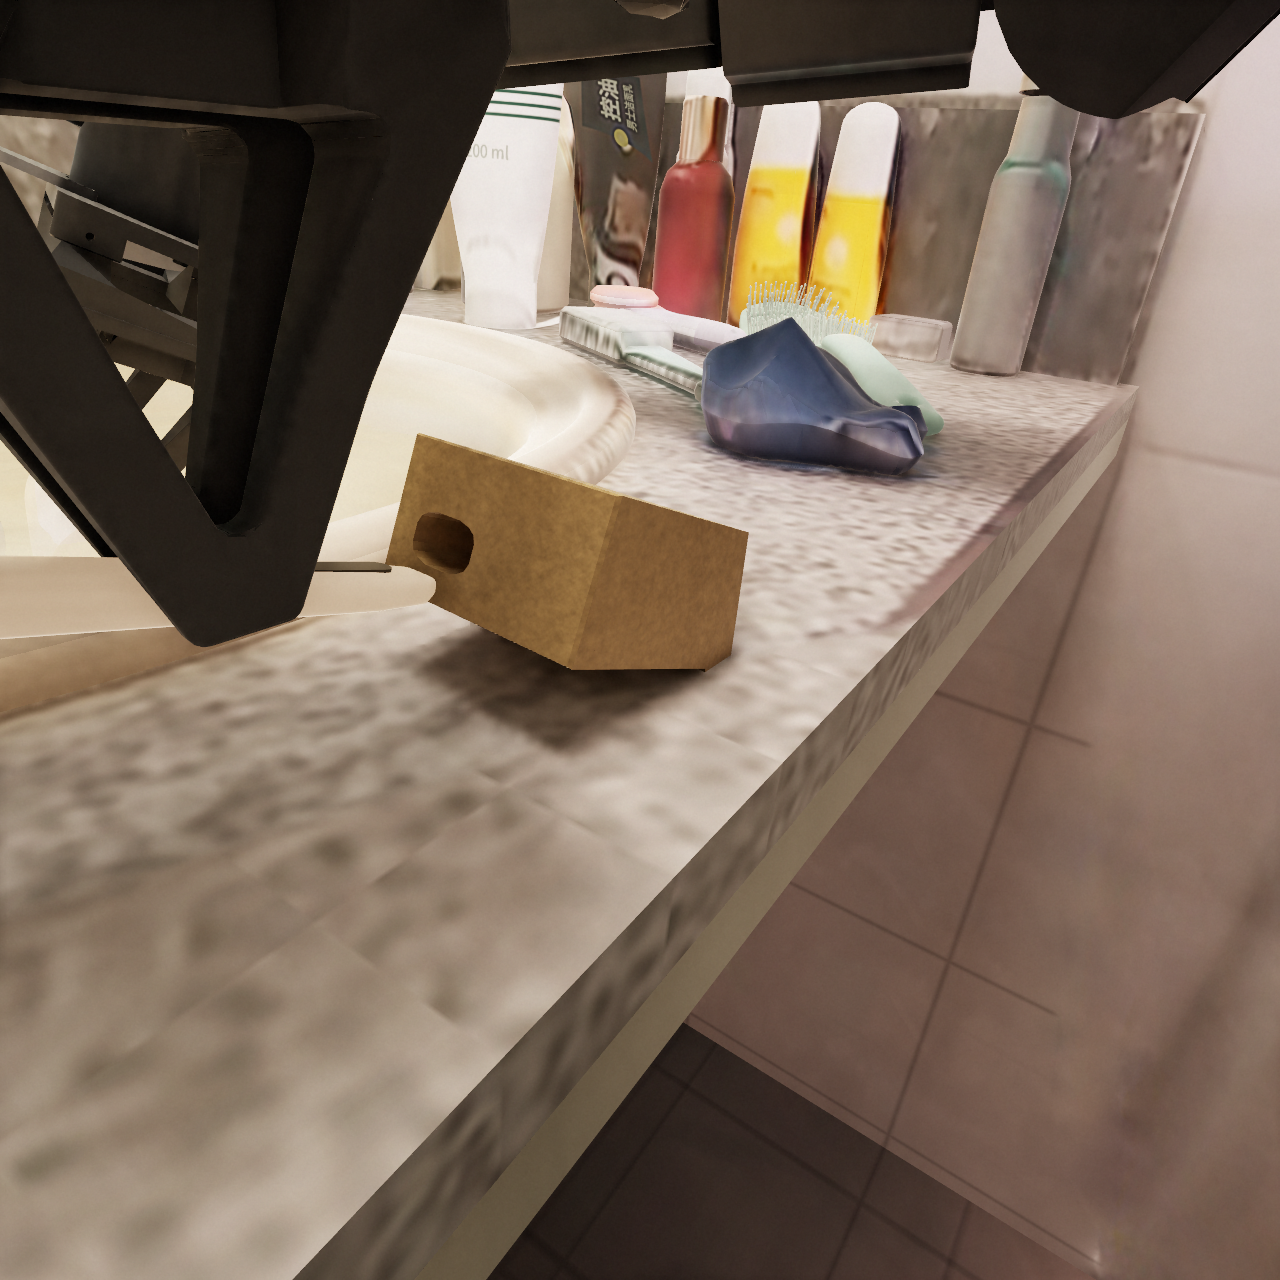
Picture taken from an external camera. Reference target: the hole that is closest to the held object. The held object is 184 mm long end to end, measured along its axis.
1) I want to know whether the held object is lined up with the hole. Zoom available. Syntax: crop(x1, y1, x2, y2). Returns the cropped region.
crop(300, 480, 560, 740)
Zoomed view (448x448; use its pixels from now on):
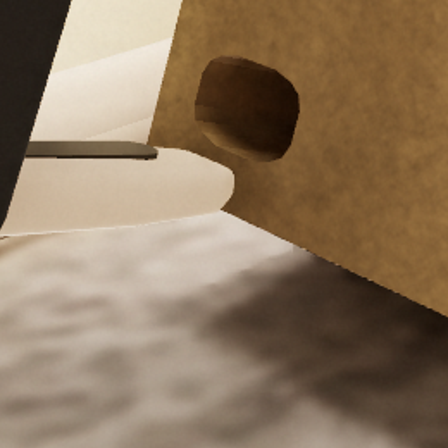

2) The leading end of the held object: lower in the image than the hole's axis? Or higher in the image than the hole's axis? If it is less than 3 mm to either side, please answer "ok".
Lower

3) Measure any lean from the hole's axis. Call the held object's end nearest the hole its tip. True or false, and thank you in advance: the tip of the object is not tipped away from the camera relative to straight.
True

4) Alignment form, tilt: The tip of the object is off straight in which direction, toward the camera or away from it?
The tip is off straight by 6° toward the camera.

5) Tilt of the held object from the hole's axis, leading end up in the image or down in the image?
Up

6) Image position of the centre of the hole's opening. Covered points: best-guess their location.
(245, 108)

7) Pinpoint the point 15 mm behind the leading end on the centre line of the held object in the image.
(80, 185)

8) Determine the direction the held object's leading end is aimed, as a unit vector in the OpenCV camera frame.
[0.64, -0.08, 0.76]

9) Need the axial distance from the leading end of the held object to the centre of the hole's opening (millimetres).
2 mm

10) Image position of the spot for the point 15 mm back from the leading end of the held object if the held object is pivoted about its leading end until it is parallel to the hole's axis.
(91, 167)
